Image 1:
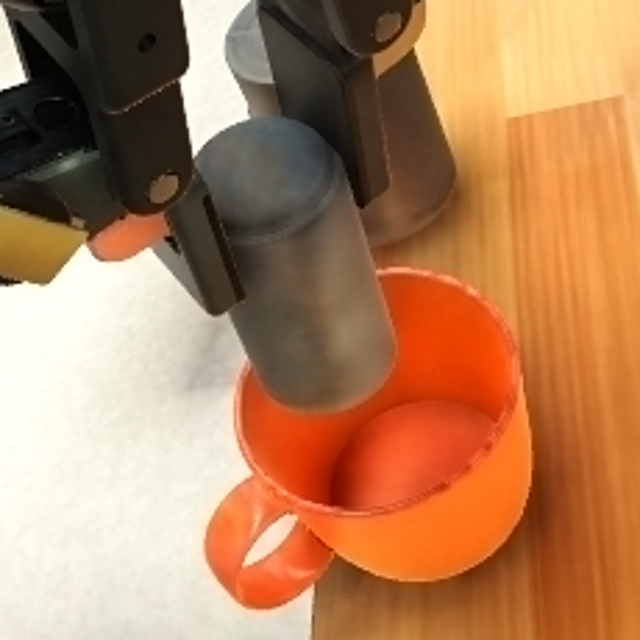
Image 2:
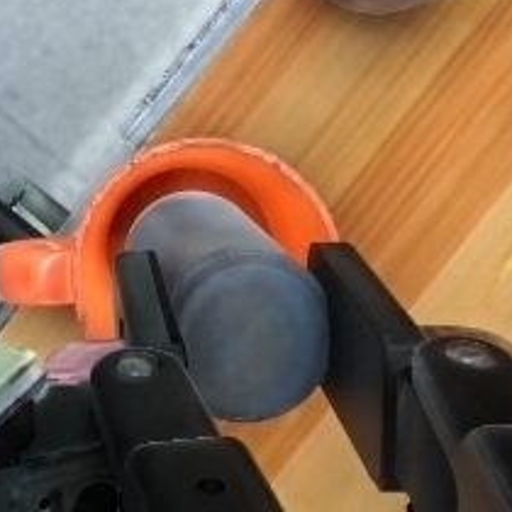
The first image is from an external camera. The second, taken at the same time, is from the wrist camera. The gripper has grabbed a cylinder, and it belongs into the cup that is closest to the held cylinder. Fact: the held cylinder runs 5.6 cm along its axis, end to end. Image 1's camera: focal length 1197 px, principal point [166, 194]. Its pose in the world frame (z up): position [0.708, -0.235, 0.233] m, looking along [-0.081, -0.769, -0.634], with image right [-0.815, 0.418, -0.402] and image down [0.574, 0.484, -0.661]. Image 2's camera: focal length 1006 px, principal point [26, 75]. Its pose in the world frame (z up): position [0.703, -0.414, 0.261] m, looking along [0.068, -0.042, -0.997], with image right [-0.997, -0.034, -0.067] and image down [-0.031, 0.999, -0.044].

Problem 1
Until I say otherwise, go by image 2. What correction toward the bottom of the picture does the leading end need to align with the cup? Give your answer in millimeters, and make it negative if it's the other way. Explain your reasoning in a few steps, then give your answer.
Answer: Leading end at [191, 257], cup at [206, 273]
Gap along the axis ≈ 9.3 mm
Pushed straight in, it lands at [187, 251]
Its miss has a component of 21.3 px toward the top of the picture
Scale that way ≈ 4.68 px/mm
Offset = 21.3 / 4.68 = 4.6 mm
Answer: 4.6
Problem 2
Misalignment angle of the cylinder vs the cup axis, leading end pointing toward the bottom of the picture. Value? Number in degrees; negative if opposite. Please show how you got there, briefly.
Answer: Leading end at [191, 257]
50 mm back along its center line: [243, 332]
If it were straight, that would be at [222, 301]
The difference has a component of 31.0 px toward the bottom of the picture
At about 6.45 px/mm, that's 31.0 / 6.45 = 4.8 mm
Its back end leans asin(4.8 / 50) = 6° that way, so its leading end points toward the top of the picture
Answer: -6
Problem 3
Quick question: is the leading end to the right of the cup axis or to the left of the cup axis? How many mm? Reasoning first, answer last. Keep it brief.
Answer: Leading end at [191, 257], cup at [206, 273]
Gap along the axis ≈ 9.3 mm
Pushed straight in, it lands at [187, 251]
Its miss has a component of 19.0 px to the left
Scale that way ≈ 4.71 px/mm
Offset = 19.0 / 4.71 = 4.0 mm
Answer: 4.0 mm left
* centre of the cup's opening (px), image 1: [369, 382]
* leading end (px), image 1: [325, 354]
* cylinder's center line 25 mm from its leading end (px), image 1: [296, 277]
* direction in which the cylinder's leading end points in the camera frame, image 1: [0.30, 0.65, 0.70]
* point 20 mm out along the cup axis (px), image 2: [217, 289]
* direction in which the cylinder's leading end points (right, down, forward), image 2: [0.00, -0.05, 1.00]
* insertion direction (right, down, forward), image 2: [0.07, 0.04, 1.00]
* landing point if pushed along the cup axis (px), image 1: [340, 381]
